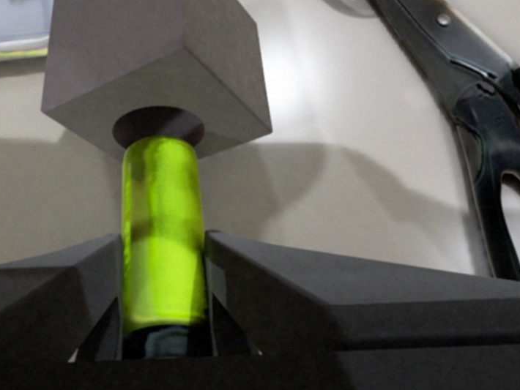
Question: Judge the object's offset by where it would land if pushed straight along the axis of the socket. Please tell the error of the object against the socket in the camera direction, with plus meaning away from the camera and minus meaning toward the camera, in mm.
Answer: +3 mm

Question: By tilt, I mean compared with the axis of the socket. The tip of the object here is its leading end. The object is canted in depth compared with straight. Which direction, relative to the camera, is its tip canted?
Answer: Away from the camera

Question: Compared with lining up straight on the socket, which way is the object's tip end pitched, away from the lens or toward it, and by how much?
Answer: Away from the lens, 6°
